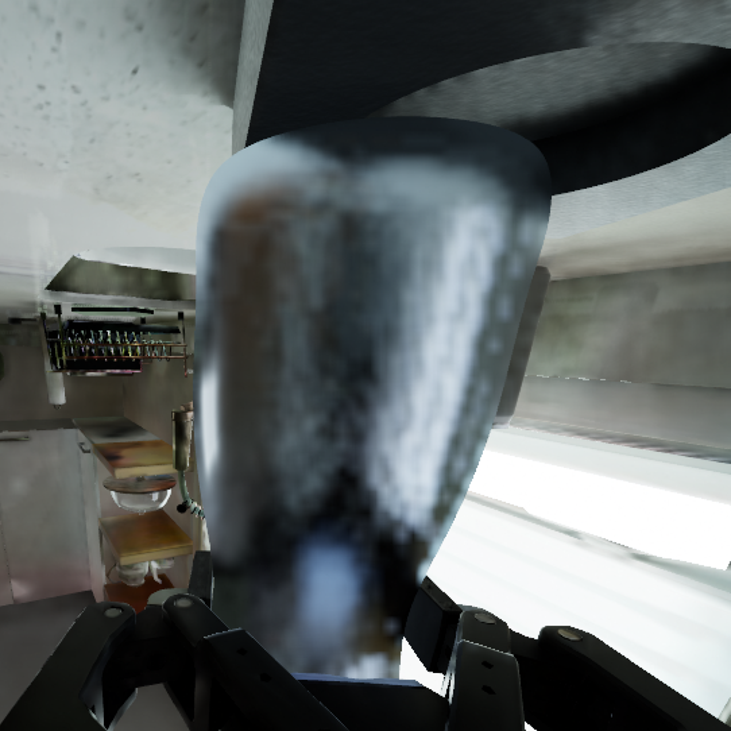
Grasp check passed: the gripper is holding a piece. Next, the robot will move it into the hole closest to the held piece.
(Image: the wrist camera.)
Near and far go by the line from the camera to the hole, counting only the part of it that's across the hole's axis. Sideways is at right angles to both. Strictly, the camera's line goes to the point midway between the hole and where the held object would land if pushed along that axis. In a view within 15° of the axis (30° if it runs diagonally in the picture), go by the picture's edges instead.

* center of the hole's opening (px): [503, 155]
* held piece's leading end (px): [363, 180]
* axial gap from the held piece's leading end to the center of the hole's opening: 5.1 mm
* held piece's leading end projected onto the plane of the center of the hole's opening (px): [366, 155]
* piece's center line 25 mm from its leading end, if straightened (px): [349, 293]
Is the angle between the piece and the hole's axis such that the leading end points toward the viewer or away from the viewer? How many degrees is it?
1 degree toward
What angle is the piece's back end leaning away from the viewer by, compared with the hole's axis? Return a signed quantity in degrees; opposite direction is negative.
+1
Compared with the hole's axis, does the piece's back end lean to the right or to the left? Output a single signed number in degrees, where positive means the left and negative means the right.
+1
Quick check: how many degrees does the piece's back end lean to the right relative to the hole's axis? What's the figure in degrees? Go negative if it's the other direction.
-1
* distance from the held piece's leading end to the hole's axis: 32.1 mm
